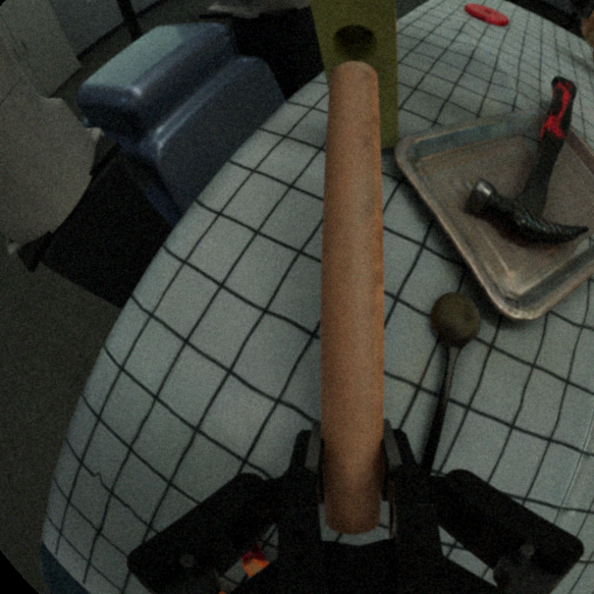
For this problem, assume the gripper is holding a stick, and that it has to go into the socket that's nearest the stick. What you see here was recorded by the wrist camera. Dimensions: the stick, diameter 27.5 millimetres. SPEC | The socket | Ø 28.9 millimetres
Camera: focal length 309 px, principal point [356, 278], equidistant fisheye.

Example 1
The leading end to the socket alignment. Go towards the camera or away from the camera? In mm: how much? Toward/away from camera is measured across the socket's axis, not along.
towards, 9.0 mm
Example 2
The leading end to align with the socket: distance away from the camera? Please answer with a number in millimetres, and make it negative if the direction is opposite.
-9.0
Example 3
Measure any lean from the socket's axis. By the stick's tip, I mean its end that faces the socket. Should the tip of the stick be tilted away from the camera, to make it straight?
Yes
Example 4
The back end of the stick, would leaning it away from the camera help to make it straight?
No
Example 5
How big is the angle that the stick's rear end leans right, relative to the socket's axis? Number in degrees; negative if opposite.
0
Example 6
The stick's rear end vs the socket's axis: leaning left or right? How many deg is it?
0°
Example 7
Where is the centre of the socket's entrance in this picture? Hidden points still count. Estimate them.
[354, 44]
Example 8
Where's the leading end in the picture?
[353, 76]
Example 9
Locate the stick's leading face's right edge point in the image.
[377, 77]
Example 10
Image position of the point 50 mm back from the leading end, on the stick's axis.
[353, 143]
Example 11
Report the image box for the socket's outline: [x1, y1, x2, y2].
[331, 24, 377, 62]
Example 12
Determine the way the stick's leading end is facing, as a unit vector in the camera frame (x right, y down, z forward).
[0.00, -0.99, 0.15]
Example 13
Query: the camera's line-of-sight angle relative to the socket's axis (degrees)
25°
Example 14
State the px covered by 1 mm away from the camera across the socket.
1.3
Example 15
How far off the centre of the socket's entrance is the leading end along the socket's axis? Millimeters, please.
28.9 mm
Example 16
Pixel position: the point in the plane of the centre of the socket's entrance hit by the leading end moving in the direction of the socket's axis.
[354, 55]
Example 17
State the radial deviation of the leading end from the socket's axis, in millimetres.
9.0 mm
